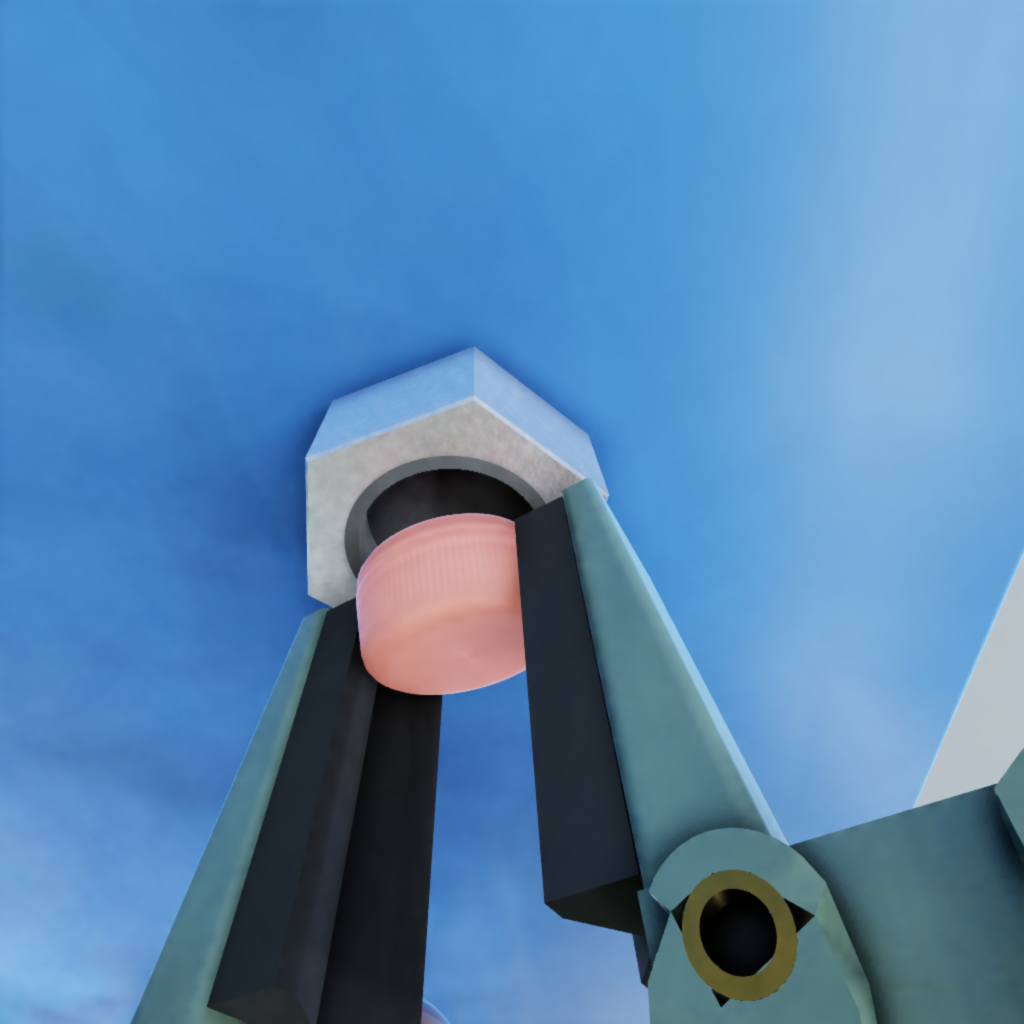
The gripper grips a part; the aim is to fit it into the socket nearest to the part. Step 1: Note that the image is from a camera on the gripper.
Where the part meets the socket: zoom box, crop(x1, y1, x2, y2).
crop(200, 380, 580, 760)
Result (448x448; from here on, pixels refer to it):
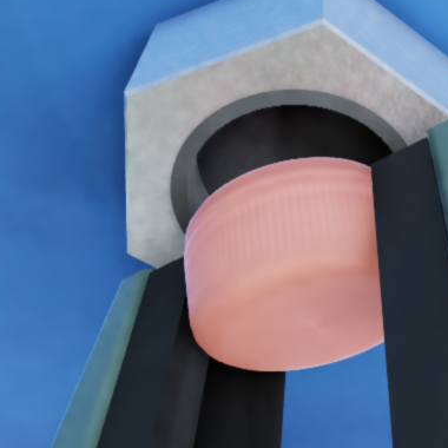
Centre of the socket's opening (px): [297, 198]
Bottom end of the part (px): [295, 220]
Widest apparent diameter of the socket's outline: 218 px
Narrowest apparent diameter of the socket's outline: 173 px
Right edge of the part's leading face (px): [397, 205]
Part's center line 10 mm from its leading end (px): [309, 288]
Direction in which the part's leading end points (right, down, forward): [-0.24, -0.77, 0.59]
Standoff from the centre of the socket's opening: 0.007 m
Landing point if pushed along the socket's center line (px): [296, 186]
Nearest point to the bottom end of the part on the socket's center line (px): [295, 232]
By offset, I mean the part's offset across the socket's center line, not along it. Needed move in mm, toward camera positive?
-2 mm
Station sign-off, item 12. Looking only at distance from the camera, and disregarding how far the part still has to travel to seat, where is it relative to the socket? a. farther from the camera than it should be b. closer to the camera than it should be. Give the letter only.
b
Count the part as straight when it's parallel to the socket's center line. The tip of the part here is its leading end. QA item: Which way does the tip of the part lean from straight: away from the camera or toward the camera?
The tip leans 17.1° toward the camera.
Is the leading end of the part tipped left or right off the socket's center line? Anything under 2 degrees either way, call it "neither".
Left
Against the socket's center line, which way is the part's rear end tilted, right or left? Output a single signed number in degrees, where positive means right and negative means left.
+12.4
